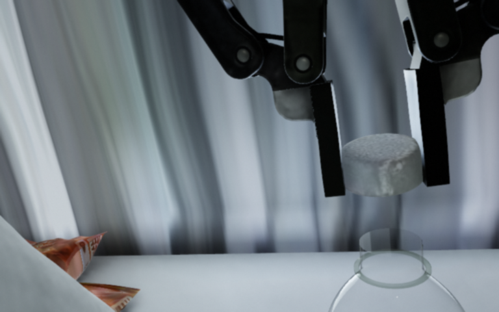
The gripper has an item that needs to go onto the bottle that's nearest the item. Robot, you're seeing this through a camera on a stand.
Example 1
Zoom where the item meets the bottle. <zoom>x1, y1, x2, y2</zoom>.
<zoom>290, 100, 480, 290</zoom>
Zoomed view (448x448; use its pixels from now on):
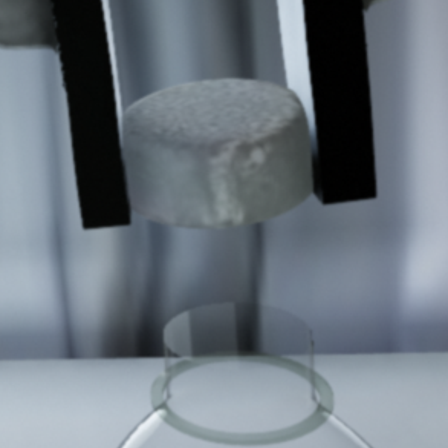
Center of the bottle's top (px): (235, 333)
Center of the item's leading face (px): (217, 183)
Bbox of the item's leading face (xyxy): [121, 143, 319, 230]
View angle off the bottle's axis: 63 degrees
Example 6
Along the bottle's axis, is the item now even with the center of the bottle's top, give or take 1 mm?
No
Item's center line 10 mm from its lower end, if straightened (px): (213, 119)
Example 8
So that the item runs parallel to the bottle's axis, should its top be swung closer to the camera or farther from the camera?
Farther
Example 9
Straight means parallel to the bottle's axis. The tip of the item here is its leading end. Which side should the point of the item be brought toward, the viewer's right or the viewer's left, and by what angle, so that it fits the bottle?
The viewer's left, 2°
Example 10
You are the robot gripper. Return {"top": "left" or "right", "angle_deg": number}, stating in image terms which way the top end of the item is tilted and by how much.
{"top": "left", "angle_deg": 2}
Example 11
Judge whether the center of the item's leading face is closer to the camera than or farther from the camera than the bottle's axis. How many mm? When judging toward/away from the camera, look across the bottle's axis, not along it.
Closer, 2 mm
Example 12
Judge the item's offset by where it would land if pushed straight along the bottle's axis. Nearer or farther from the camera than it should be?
nearer
